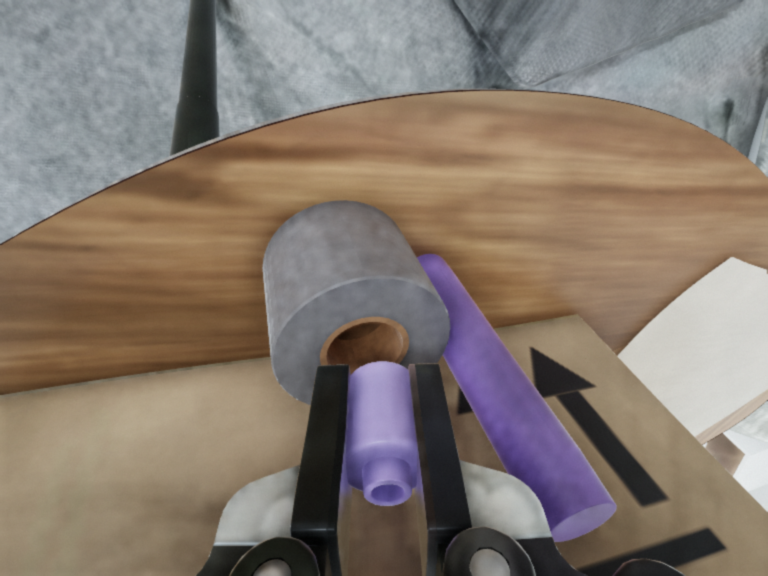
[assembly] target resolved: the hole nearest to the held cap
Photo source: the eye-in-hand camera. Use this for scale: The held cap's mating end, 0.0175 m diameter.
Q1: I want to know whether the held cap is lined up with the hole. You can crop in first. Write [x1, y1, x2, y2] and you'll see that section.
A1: [230, 230, 540, 540]
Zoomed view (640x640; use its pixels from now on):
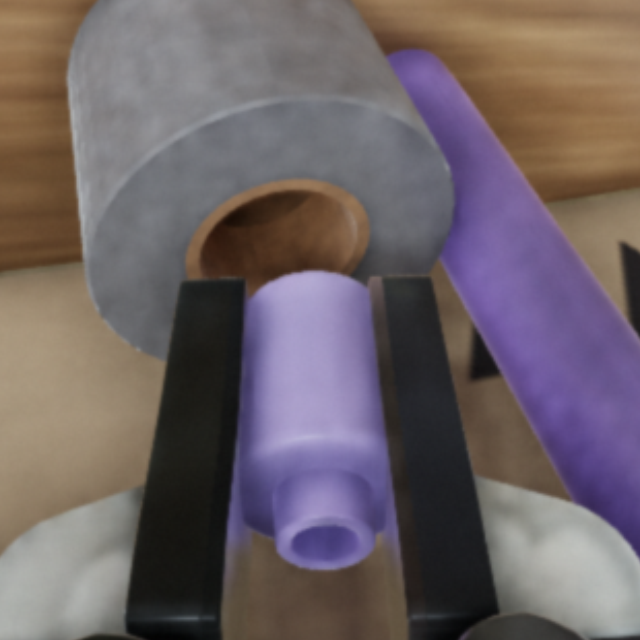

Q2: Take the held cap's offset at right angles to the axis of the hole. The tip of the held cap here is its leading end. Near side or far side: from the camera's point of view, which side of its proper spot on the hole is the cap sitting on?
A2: Near side

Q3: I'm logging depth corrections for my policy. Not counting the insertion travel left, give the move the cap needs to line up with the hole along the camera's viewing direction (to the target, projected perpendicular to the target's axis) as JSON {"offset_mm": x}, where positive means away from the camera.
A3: {"offset_mm": 6}

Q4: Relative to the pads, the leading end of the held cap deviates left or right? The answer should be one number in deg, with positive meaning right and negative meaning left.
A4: 0

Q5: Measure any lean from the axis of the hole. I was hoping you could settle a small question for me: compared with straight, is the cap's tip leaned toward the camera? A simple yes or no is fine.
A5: No

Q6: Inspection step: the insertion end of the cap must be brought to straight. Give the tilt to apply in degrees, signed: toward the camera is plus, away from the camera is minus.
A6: 5°

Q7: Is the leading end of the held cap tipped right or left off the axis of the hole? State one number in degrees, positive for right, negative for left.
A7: +13

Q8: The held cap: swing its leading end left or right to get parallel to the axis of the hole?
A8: left

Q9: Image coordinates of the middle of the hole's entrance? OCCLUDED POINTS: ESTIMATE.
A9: [279, 251]

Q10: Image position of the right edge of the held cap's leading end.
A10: [384, 306]

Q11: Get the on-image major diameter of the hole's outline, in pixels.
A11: 163 px

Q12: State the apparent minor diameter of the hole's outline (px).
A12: 110 px

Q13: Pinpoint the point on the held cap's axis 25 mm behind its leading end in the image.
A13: [320, 536]

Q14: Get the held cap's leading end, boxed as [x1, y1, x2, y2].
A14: [241, 267, 384, 365]

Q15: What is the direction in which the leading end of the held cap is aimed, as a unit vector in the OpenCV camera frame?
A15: [-0.03, -0.58, 0.81]

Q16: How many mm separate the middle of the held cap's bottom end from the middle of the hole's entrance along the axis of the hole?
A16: 16 mm

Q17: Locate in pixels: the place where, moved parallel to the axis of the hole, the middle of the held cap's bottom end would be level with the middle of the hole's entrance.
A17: [279, 219]
